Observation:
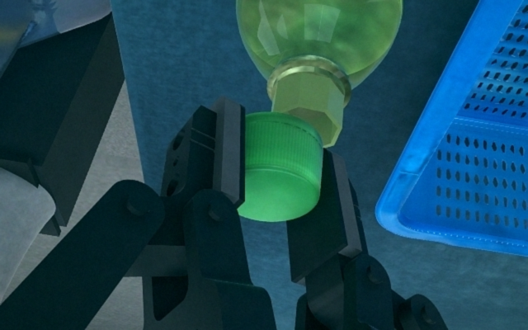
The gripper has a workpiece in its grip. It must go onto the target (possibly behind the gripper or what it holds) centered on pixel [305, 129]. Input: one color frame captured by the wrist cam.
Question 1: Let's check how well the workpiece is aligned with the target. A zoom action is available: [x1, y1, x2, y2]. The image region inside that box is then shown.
[110, 0, 390, 280]
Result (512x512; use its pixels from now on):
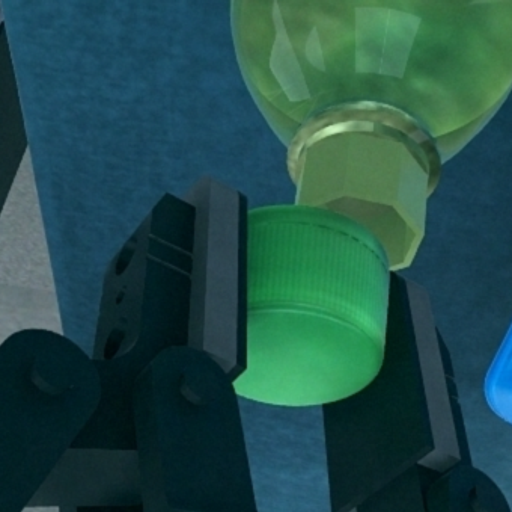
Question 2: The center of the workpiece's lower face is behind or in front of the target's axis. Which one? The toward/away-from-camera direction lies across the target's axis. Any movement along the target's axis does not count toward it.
In front
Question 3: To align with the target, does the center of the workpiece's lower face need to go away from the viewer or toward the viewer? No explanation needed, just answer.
Away
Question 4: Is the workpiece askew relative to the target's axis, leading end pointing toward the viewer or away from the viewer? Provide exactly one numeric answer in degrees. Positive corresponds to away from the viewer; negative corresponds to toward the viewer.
-0.1
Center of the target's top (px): (356, 236)
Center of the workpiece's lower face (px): (295, 266)
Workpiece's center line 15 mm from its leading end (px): (288, 342)
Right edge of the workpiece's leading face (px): (388, 274)
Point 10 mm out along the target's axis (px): (352, 279)
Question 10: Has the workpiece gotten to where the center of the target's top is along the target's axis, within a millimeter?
No
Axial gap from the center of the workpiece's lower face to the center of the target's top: 19 mm
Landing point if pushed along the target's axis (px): (308, 182)
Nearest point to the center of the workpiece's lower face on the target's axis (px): (347, 318)
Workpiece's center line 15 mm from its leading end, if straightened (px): (283, 342)
